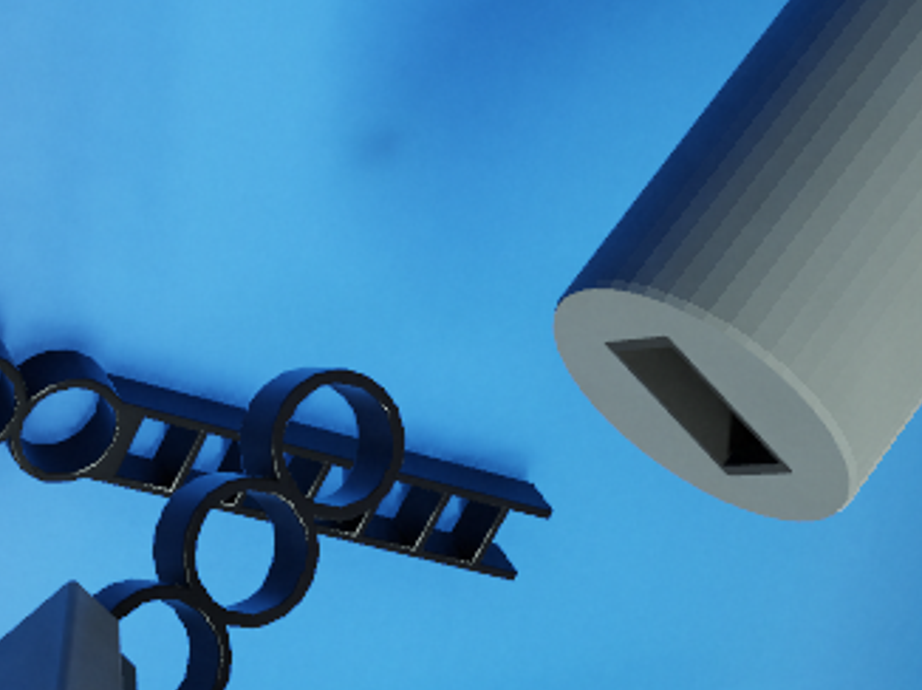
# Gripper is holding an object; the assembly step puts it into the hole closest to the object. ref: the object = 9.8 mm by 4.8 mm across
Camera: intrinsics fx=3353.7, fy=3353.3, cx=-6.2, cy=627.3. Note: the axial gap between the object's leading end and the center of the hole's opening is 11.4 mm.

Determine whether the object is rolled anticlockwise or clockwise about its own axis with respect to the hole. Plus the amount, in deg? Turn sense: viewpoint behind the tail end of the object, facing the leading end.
Clockwise, 2°
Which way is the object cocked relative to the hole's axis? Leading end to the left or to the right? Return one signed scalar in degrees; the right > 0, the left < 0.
+1
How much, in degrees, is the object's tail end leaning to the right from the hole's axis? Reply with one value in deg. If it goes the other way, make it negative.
-1
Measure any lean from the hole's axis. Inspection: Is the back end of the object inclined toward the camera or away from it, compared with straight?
The back end is inclined 4° away from the camera.
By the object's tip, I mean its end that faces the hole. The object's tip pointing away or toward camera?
toward
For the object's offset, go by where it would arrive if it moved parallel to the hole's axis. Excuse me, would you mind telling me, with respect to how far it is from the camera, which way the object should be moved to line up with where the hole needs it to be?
Nearer the camera
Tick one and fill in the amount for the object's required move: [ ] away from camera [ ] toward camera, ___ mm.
Toward camera, 3 mm
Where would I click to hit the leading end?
(368, 386)
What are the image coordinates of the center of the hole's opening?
(698, 407)
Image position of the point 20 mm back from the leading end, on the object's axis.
(178, 620)
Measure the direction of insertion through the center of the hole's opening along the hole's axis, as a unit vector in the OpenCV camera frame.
[0.60, -0.76, 0.25]
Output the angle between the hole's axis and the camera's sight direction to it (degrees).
66°
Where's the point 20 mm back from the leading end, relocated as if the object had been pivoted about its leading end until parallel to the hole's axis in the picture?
(186, 619)
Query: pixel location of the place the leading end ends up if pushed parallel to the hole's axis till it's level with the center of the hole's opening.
(468, 258)
